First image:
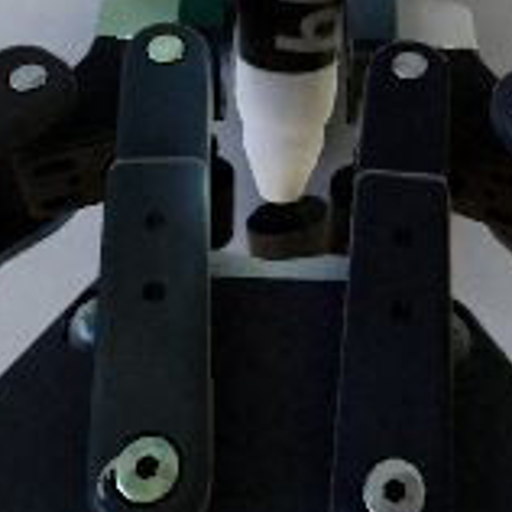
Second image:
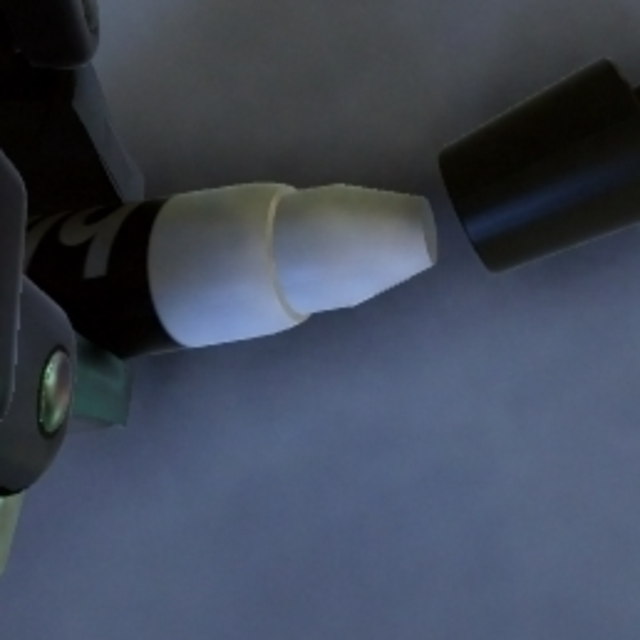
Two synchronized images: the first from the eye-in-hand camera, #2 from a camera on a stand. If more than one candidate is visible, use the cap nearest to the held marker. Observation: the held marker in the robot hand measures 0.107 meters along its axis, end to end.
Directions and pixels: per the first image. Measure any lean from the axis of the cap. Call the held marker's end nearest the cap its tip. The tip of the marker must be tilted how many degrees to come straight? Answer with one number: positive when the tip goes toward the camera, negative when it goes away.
+8°
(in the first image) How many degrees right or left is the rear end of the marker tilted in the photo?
13° right.
